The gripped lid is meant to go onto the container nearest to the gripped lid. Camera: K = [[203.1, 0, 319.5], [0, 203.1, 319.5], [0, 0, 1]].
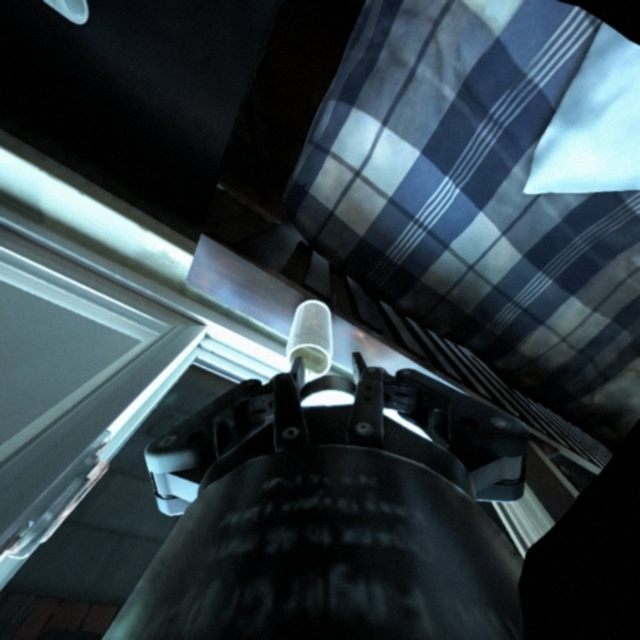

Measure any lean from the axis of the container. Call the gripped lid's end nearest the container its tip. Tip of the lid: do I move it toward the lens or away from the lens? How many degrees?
Toward the lens, 2.8°
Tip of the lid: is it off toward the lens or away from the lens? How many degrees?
Away from the lens, 2.8°
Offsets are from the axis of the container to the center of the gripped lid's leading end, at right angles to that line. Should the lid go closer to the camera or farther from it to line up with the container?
Closer
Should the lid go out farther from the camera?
No
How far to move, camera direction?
2.7 mm toward the camera.
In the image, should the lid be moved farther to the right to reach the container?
No
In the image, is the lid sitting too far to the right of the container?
Yes
